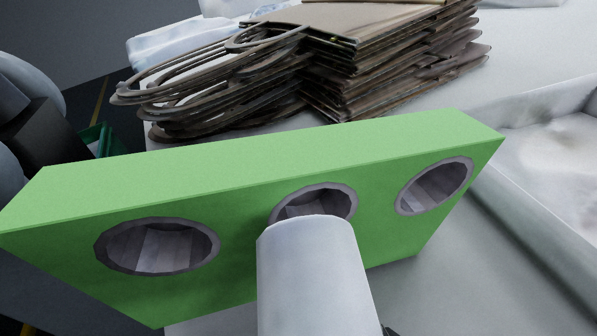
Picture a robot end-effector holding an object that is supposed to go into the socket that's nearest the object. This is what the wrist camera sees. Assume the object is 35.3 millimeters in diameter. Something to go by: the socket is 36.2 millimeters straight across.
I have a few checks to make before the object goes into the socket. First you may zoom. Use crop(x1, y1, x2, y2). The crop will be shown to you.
crop(130, 56, 410, 336)
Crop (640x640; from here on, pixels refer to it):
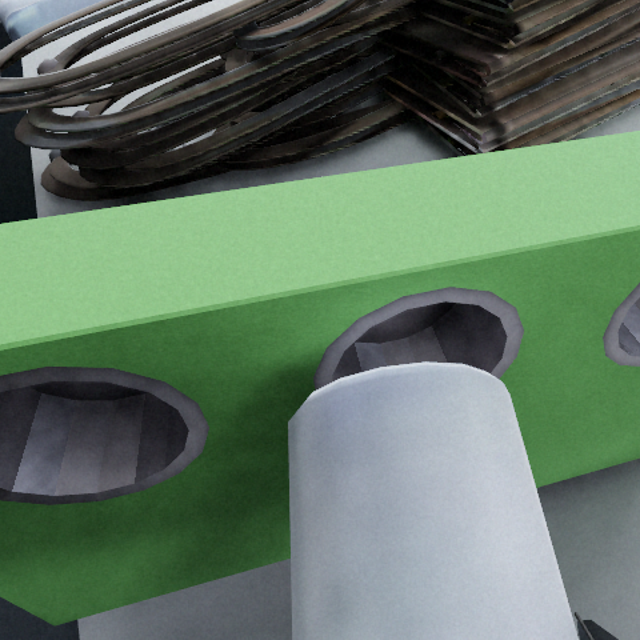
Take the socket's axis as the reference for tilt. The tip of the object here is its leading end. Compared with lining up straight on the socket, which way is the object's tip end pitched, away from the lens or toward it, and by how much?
Toward the lens, 12.1°
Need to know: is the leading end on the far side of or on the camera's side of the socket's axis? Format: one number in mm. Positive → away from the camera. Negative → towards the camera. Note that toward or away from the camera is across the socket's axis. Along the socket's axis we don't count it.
-12.3
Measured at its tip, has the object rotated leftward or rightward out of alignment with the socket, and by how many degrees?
Rightward, 9.6°
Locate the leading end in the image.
(398, 400)
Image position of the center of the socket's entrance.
(422, 366)
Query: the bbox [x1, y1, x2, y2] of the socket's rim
[333, 302, 507, 418]
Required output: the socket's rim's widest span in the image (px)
182 px
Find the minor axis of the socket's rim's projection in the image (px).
103 px
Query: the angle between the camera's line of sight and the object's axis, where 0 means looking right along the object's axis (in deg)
72.4°
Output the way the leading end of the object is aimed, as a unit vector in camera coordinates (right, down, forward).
[-0.13, -0.82, 0.56]
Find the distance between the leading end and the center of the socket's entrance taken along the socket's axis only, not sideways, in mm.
12.6 mm
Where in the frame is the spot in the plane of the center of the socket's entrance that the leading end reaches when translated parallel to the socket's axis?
(379, 342)
